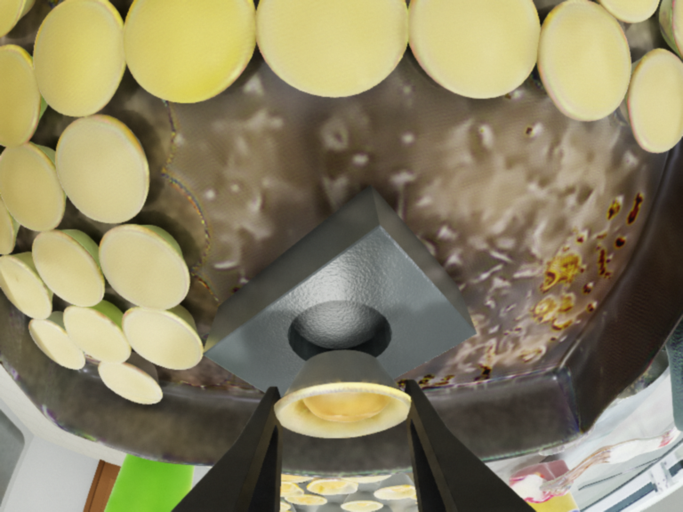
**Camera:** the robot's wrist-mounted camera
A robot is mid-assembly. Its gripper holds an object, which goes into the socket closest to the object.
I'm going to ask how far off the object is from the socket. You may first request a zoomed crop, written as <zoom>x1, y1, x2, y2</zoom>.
<zoom>270, 280, 450, 460</zoom>
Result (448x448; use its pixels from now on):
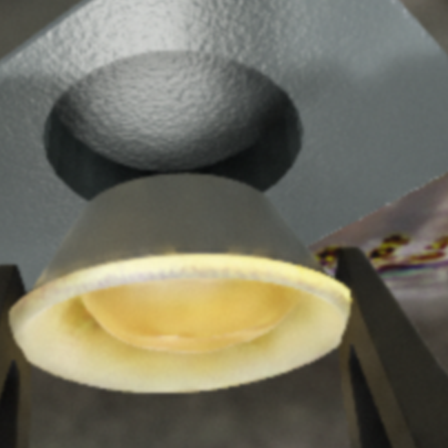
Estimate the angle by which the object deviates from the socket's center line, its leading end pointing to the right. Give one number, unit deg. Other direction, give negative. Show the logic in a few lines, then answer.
Leading end at (177, 219)
20 mm back along its center line: (182, 329)
If it were straight, that would be at (179, 320)
The difference has a component of 2.3 px to the right
At about 6.55 px/mm, that's 2.3 / 6.55 = 0.4 mm
Its tail end leans asin(0.4 / 20) = 1° that way, so its leading end points to the left
Final answer: -1
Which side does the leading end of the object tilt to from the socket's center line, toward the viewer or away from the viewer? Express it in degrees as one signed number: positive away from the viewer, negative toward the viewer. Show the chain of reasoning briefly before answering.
Leading end at (177, 219)
20 mm back along its center line: (182, 329)
If it were straight, that would be at (179, 320)
The difference has a component of 10.1 px away from the viewer
At about 3.19 px/mm, that's 10.1 / 3.19 = 3.2 mm
Its tail end leans asin(3.2 / 20) = 9° that way, so its leading end points toward the viewer
Final answer: -9
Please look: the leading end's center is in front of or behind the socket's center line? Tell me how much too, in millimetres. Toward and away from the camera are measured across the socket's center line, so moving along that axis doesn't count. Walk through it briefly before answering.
Leading end at (177, 219), socket at (173, 145)
Gap along the axis ≈ 17.0 mm
Pushed straight in, it lands at (176, 144)
Its miss has a component of 1.1 px toward the viewer
Scale that way ≈ 3.68 px/mm
Offset = 1.1 / 3.68 = 0.3 mm
Final answer: in front, 0.3 mm
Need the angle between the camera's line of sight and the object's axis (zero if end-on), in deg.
62 degrees
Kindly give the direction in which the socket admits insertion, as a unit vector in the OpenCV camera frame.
[-0.02, -0.57, 0.82]
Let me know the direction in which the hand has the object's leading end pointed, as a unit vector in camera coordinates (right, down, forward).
[-0.03, -0.69, 0.72]
